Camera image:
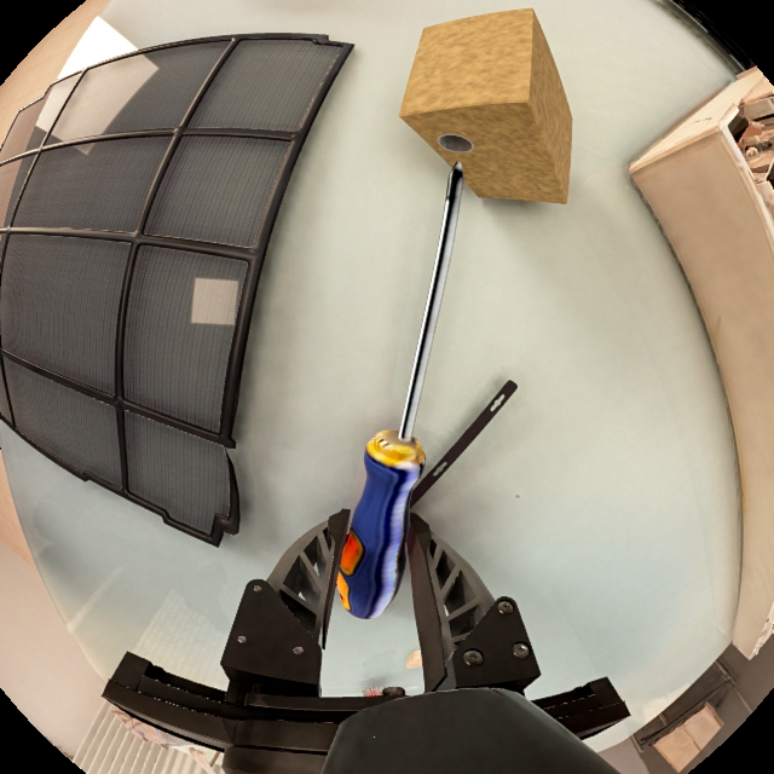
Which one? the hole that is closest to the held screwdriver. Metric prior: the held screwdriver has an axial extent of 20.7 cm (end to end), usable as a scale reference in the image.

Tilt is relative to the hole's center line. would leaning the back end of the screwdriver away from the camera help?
no
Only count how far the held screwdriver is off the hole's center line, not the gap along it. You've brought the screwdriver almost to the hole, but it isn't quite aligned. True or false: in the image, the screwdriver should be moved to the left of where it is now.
True
